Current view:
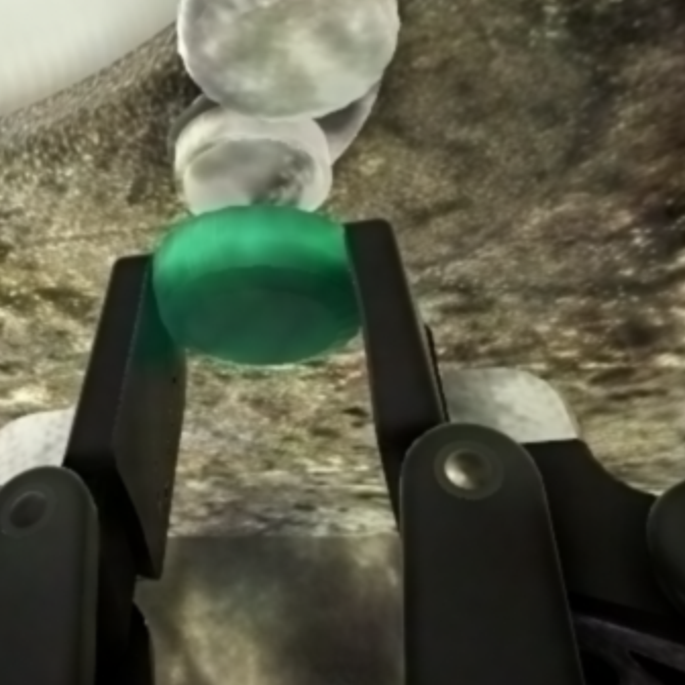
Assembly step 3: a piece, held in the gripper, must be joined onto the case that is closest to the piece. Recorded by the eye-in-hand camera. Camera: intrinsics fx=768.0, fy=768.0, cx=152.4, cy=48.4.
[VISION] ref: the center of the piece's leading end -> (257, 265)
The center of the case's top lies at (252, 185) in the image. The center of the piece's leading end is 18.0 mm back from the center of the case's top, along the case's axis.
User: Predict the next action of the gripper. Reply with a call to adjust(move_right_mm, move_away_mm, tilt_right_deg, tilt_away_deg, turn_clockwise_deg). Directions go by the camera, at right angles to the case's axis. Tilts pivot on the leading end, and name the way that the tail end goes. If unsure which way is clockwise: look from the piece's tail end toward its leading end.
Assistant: adjust(0.1, 3.7, 1, 0, 0)
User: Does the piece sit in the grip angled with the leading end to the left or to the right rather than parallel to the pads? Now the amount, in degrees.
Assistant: 1 degree right
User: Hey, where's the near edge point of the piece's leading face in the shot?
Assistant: (253, 202)
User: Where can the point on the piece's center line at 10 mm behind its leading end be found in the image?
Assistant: (260, 327)
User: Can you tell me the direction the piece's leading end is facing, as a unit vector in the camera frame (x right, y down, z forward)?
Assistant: [0.06, -0.67, 0.74]
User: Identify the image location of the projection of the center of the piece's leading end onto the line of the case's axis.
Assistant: (259, 278)
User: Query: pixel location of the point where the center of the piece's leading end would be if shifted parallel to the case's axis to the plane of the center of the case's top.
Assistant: (251, 172)
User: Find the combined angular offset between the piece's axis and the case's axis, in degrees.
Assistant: 1
